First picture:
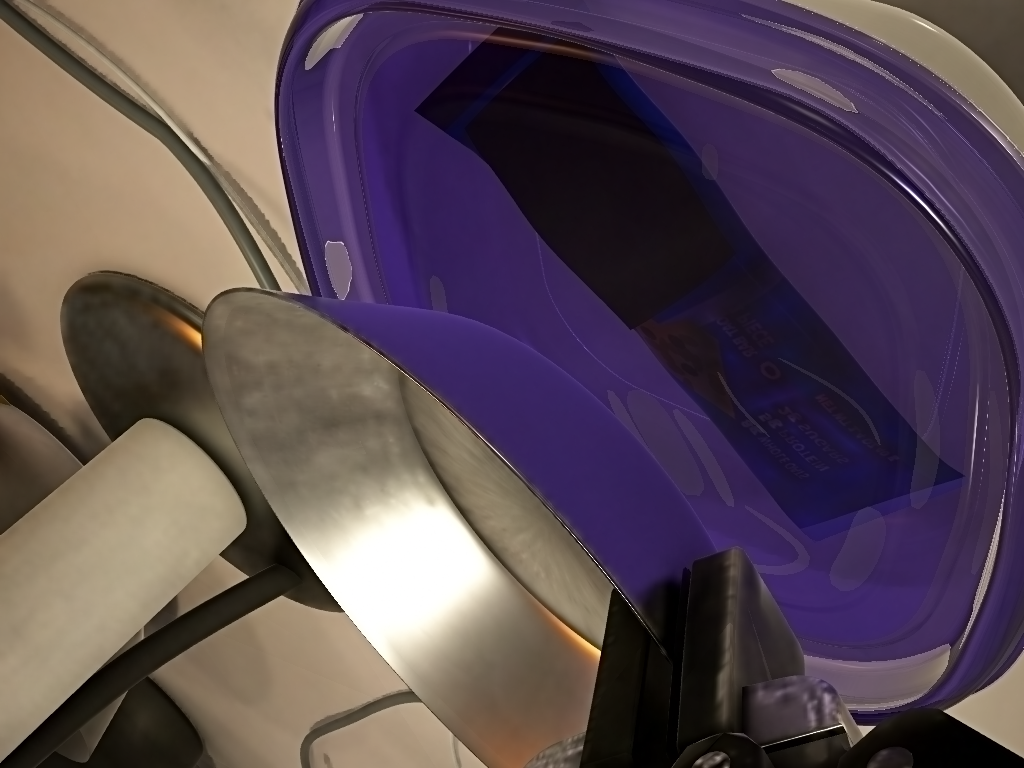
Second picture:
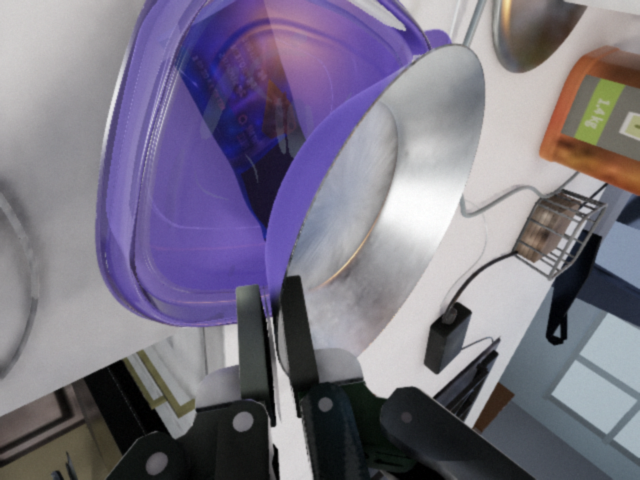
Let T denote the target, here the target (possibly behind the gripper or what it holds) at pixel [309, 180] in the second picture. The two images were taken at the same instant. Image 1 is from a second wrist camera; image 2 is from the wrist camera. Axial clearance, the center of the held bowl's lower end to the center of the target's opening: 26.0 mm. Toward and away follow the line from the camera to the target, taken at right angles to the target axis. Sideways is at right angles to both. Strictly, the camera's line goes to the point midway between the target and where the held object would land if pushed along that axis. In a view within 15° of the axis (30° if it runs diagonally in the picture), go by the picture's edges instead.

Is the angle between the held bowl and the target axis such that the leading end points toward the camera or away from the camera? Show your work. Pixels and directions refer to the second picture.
Leading end at (339, 202)
20 mm back along its center line: (379, 222)
If it were straight, that would be at (374, 225)
The difference has a component of 3.4 px away from the camera
At about 1.28 px/mm, that's 3.4 / 1.28 = 2.7 mm
Its back end leans asin(2.7 / 20) = 8° that way, so its leading end points toward the camera
So: Toward

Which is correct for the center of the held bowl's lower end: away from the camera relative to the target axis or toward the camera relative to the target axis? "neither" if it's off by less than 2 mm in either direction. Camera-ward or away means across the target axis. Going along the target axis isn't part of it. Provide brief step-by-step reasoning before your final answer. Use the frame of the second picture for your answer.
The second picture: leading end at (339, 202), target at (309, 180)
The first picture: leading end at (558, 507), target at (602, 401)
Let g be the gap along the axis, d the offset away from the second picture's camera, and s the offset downward in the second picture
s ≈ 0.8 mm
In the second picture it looks 15.0 mm out along the axis: 0.76 g + 0.65 d = 15.0
In the first picture it looks 7.0 mm across the axis (right is positive): -0.97 d - 0.22 s = 7.0
Solving: g = 26.1 mm, d = -7.4 mm
So: Toward

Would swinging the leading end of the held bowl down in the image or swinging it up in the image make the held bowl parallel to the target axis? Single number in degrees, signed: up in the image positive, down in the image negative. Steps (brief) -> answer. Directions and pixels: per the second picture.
Leading end at (339, 202)
20 mm back along its center line: (379, 222)
If it were straight, that would be at (374, 225)
The difference has a component of 5.0 px up in the image
At about 2.58 px/mm, that's 5.0 / 2.58 = 1.9 mm
Its back end leans asin(1.9 / 20) = 5° that way, so its leading end points down in the image
So: 5
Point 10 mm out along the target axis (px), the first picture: (574, 433)
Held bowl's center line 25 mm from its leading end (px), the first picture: (461, 596)
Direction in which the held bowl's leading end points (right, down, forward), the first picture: [0.70, -0.58, 0.42]
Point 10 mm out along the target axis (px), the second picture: (323, 189)
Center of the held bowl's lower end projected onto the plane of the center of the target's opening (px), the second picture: (299, 176)
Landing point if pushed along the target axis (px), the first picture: (633, 419)
